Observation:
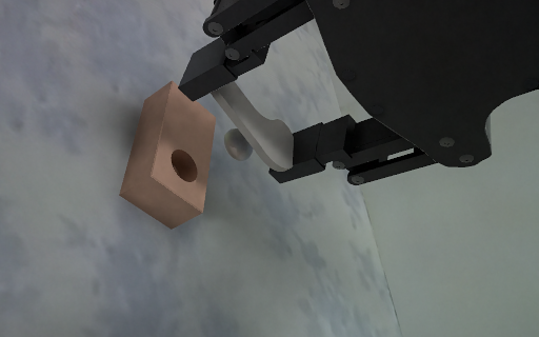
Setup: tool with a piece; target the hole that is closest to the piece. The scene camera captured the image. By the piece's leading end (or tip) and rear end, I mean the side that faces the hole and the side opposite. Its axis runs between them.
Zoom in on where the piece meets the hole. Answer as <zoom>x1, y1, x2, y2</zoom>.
<zoom>110, 90, 270, 250</zoom>
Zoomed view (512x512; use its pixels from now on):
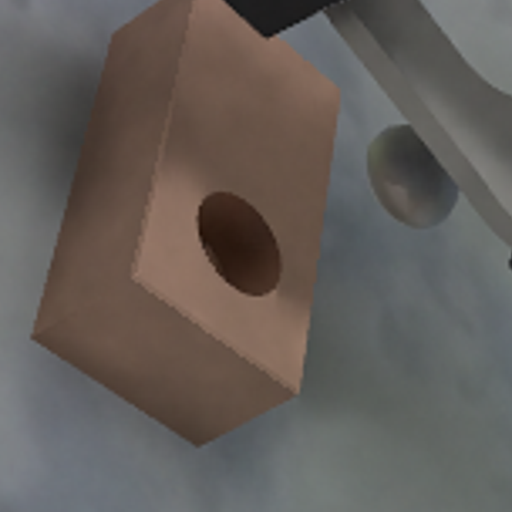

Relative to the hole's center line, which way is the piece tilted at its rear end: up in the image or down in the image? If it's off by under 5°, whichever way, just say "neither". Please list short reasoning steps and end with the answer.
Leading end at (388, 190)
10 mm back along its center line: (454, 152)
If it were straight, that would be at (453, 151)
The difference has a component of 0.8 px down in the image
At about 8.94 px/mm, that's 0.8 / 8.94 = 0.1 mm
Its rear end leans asin(0.1 / 10) = 1° that way, so its leading end points up in the image
So: neither

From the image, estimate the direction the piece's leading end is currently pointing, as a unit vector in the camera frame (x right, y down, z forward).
[-0.77, 0.41, 0.48]

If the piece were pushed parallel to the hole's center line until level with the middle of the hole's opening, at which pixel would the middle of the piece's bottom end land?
(249, 272)
